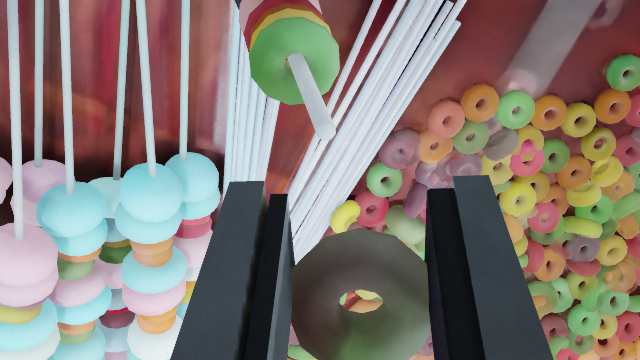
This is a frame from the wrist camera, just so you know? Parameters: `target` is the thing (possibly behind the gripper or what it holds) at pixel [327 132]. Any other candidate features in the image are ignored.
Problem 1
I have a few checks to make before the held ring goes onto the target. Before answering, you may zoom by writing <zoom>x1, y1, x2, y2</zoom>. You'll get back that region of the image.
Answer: <zoom>220, 50, 530, 360</zoom>
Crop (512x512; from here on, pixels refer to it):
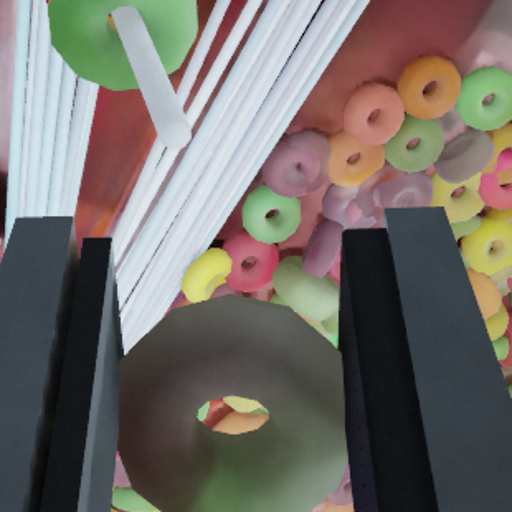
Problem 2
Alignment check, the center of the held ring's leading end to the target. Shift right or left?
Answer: Right
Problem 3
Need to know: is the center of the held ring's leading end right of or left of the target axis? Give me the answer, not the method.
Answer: Left
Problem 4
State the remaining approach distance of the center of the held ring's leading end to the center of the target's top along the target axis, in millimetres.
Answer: 34.0 mm
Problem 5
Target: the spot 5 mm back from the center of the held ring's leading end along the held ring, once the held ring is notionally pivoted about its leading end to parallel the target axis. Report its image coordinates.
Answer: [249, 431]
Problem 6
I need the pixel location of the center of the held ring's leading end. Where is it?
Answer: [233, 389]
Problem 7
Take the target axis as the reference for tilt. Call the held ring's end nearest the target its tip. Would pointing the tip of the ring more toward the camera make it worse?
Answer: No
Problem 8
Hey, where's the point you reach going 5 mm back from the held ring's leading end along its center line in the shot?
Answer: [233, 424]
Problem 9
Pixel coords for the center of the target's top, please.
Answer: [177, 136]
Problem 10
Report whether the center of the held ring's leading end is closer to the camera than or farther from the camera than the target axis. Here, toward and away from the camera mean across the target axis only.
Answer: Farther
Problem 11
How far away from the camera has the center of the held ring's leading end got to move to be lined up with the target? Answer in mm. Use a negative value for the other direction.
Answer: -3.6
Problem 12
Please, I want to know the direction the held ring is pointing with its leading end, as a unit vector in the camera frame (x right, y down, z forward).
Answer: [0.05, -0.37, 0.93]
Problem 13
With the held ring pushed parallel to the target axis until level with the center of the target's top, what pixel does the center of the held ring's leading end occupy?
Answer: [153, 180]
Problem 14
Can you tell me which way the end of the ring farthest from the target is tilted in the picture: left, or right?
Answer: Left
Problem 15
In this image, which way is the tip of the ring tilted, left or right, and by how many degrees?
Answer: Right, 10 degrees
